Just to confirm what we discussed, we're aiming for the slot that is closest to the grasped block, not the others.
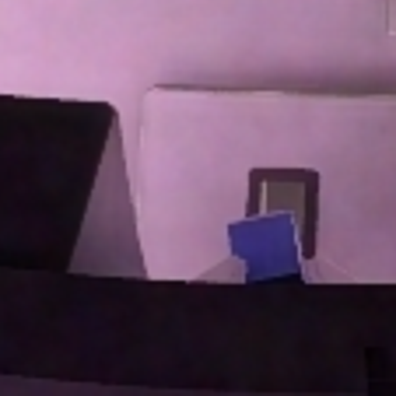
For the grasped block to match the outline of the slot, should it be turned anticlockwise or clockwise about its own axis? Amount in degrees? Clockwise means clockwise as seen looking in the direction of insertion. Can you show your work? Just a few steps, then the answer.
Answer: Across its leading end, its midline runs from (252, 273) to (294, 265)
Matched to the slot, that would run from (252, 268) to (295, 270)
So it's rolled about 14° anticlockwise
So: 14° clockwise
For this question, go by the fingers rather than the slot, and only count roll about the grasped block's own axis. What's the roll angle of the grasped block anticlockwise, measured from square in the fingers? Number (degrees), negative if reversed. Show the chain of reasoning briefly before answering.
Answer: Across its leading end, its midline runs from (252, 273) to (294, 265)
Square in the fingers, that would run from (252, 269) to (295, 269)
So it's rolled about 13° anticlockwise
So: +13
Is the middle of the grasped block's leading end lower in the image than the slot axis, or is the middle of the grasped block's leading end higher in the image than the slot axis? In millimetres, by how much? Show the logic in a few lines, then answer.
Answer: Leading end at (273, 269), slot at (280, 236)
Gap along the axis ≈ 17.9 mm
Pushed straight in, it lands at (281, 251)
Its miss has a component of 14.5 px toward the bottom of the picture
Scale that way ≈ 5.59 px/mm
Offset = 14.5 / 5.59 = 2.6 mm
So: 2.6 mm lower
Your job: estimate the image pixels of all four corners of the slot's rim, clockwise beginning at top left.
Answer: (261, 180), (305, 182), (300, 291), (256, 289)
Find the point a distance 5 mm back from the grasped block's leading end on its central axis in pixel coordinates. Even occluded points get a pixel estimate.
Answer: (274, 276)
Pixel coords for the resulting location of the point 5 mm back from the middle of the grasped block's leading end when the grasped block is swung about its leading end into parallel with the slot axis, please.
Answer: (271, 275)
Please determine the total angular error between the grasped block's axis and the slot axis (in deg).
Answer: 6
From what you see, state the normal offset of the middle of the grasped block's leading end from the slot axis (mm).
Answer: 2.6
